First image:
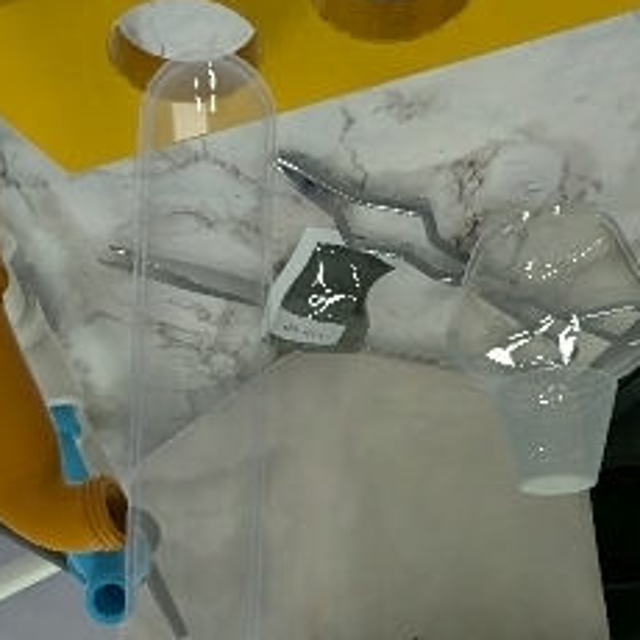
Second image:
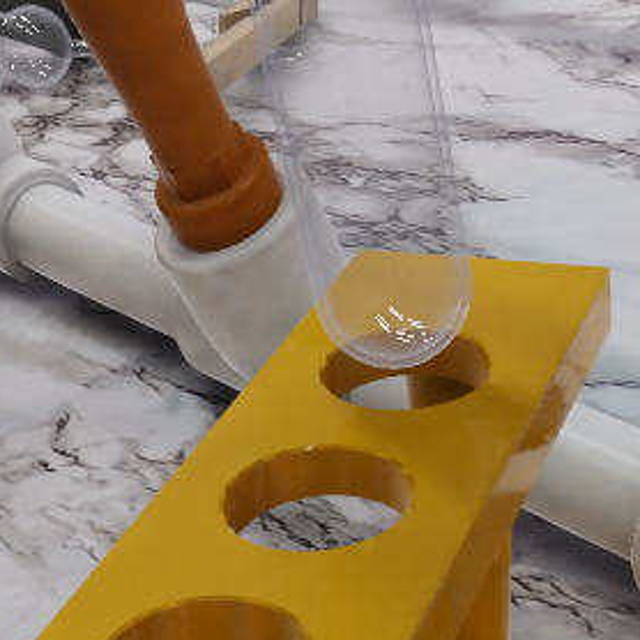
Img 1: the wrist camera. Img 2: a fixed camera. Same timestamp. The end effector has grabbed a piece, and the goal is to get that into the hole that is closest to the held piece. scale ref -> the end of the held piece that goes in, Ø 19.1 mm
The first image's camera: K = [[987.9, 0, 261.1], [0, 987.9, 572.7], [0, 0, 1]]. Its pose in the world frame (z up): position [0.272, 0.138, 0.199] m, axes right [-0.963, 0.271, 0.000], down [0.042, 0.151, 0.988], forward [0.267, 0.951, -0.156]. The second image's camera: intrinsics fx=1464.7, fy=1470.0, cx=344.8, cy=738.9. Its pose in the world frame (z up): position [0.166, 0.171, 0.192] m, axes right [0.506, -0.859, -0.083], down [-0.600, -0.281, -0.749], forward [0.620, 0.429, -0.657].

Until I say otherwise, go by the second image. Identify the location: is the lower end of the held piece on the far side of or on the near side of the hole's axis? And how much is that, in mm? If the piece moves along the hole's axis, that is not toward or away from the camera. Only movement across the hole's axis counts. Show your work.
The second image: leading end at [407, 363], hole at [406, 366]
The first image: leading end at [210, 55], hole at [185, 54]
Let g be the gap along the axis, d the offset away from the second image's camera, and s the offset to the right in the second image
s ≈ 0.2 mm
In the second image it looks 0.4 mm out along the axis: 0.89 g + 0.46 d = 0.4
In the first image it looks 3.6 mm across the axis (right is positive): -0.63 d - 0.78 s = 3.6
Solving: g = 3.5 mm, d = -6.0 mm
=> 6.0 mm to the near side
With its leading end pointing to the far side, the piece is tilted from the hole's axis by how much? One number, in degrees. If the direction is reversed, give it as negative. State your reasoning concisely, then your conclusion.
If it were straight, the piece would be seen about 63° from end-on
It's seen about 74° from end-on
Its tail end leans 74 - 63 = 11° to the far side, so its leading end points to the near side
=> -11
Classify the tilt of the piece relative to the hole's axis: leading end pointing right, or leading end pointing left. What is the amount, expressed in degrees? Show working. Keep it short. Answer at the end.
Leading end at [407, 363]
30 mm back along its center line: [358, 111]
If it were straight, that would be at [392, 118]
The difference has a component of 34.2 px left
At about 8.76 px/mm, that's 34.2 / 8.76 = 3.9 mm
Its tail end leans asin(3.9 / 30) = 7° that way, so its leading end points right
=> 7° right
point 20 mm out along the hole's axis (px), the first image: [183, 181]
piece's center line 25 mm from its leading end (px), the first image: [204, 236]
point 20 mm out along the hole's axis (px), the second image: [396, 215]
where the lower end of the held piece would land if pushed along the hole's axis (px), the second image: [409, 388]
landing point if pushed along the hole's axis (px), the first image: [211, 33]
